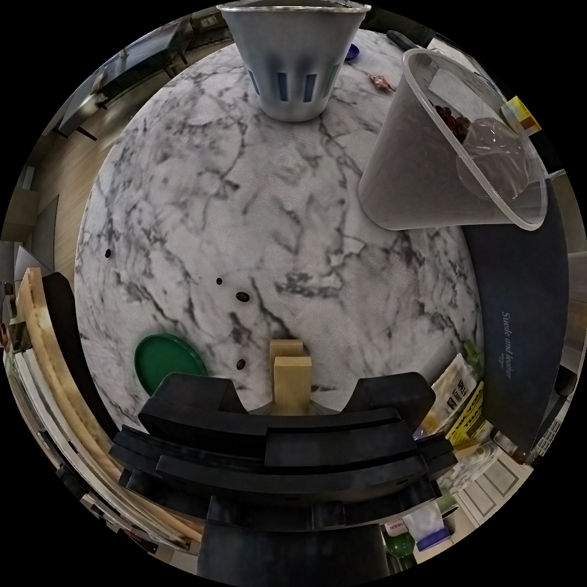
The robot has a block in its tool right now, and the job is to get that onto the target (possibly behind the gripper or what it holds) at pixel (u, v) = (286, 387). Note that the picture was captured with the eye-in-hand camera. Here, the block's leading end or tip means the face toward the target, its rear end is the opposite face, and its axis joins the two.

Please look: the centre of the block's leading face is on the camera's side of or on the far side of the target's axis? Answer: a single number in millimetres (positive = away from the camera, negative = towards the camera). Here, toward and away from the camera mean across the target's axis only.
5.5
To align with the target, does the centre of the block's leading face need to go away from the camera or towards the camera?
towards
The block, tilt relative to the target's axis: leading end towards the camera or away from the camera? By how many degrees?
towards, 3 deg
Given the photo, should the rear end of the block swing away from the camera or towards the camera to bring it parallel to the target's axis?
towards
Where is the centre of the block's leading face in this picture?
(292, 397)
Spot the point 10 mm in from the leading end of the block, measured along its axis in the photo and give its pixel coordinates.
(292, 405)
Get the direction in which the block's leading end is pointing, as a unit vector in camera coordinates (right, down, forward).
[0.00, -0.14, 0.99]
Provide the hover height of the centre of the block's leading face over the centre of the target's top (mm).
7.0 mm
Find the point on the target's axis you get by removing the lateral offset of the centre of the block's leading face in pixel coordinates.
(286, 392)
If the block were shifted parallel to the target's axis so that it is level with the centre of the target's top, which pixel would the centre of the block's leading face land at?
(292, 392)
